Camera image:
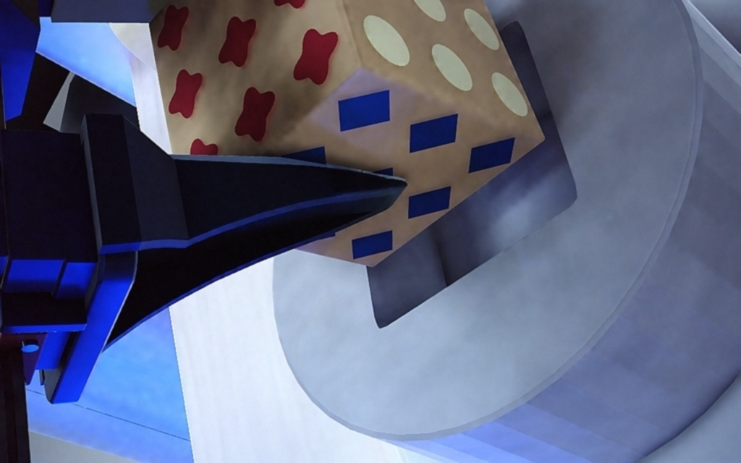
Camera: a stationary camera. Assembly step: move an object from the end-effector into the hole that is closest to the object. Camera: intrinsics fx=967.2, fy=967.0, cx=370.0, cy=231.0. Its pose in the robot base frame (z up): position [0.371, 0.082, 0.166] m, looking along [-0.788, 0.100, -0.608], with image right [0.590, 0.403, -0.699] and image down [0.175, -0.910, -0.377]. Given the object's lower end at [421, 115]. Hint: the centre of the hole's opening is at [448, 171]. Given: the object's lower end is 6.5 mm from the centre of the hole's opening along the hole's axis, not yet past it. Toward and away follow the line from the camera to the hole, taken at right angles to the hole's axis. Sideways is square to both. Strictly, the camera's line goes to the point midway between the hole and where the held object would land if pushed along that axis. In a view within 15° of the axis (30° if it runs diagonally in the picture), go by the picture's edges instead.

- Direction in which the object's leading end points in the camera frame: [0.70, 0.18, 0.69]
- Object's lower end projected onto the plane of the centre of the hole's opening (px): [438, 126]
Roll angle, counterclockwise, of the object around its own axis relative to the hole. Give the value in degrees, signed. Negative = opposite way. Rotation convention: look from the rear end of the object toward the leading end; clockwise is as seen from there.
-1
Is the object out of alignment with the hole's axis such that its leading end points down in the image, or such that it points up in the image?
Up
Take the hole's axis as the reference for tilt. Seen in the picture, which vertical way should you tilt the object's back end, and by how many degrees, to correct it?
Up, 9°
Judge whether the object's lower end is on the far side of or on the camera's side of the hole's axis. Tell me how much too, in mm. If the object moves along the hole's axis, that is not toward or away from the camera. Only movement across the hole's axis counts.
Far side, 12.9 mm
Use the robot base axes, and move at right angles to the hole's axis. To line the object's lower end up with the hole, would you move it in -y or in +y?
-y
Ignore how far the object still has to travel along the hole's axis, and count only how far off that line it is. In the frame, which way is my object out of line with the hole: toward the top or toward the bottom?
top
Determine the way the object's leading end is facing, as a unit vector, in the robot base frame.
[-0.10, 0.19, -0.98]
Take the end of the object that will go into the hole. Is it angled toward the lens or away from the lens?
Away from the lens
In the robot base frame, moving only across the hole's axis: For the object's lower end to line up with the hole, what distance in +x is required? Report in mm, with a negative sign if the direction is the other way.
10.3
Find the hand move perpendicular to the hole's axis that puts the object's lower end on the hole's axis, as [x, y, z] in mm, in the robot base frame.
[10.3, -11.0, 0.0]
